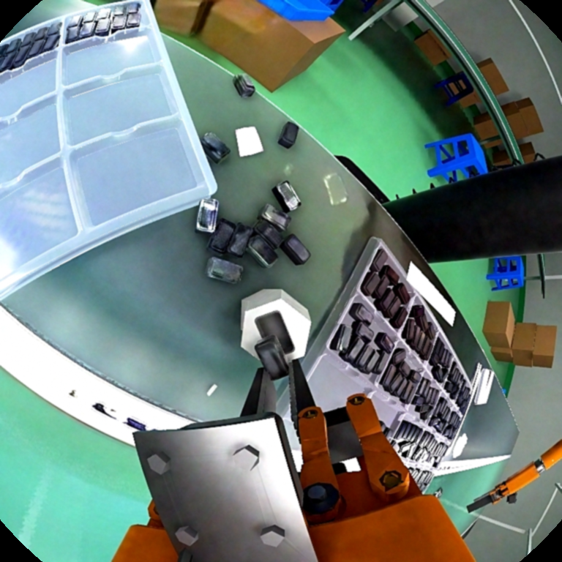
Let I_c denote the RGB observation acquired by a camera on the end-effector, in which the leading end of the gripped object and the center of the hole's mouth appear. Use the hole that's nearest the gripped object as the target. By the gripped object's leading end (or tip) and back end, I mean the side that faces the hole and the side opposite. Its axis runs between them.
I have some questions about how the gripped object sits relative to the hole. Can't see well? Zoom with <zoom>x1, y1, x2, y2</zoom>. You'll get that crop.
<zoom>180, 270, 320, 410</zoom>
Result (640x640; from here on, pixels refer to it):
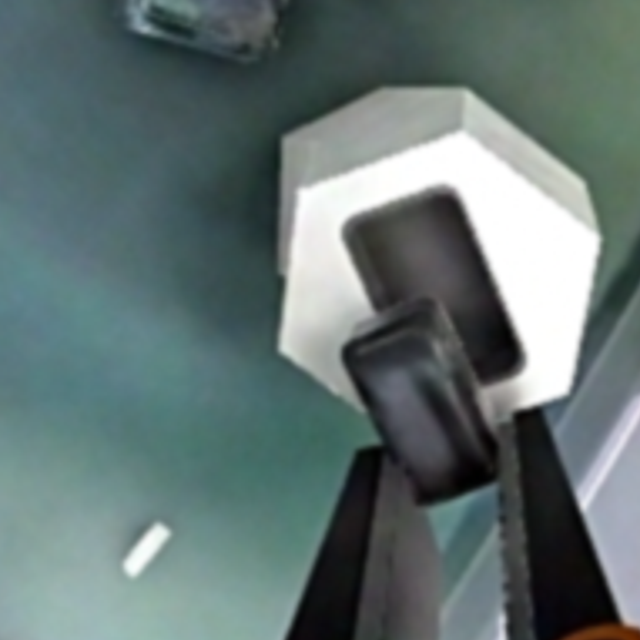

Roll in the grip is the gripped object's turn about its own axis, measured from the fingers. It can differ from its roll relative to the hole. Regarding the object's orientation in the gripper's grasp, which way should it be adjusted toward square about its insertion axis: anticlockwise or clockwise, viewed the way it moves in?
Clockwise

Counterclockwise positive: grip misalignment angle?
+9°

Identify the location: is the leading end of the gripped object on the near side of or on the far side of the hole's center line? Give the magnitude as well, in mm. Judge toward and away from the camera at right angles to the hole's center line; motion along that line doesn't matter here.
far side, 13.4 mm

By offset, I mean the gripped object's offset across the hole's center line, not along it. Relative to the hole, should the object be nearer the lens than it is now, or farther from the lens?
Nearer

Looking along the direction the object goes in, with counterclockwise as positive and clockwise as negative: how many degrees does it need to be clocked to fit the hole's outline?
-3°

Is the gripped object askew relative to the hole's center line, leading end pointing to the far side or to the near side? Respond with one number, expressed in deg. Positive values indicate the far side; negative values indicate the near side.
9

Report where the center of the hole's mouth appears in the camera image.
(435, 298)

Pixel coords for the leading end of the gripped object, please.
(428, 389)

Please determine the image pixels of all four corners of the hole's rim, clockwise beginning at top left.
(342, 227), (452, 187), (526, 365), (419, 401)

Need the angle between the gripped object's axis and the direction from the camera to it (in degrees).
18 deg

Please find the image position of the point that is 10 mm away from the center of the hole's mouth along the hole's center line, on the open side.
(432, 326)

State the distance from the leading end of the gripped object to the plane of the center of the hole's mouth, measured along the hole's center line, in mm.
2.9 mm

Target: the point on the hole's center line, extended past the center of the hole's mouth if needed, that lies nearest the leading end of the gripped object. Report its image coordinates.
(434, 306)

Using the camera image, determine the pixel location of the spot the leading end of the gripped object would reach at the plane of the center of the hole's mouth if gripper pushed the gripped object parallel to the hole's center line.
(429, 380)
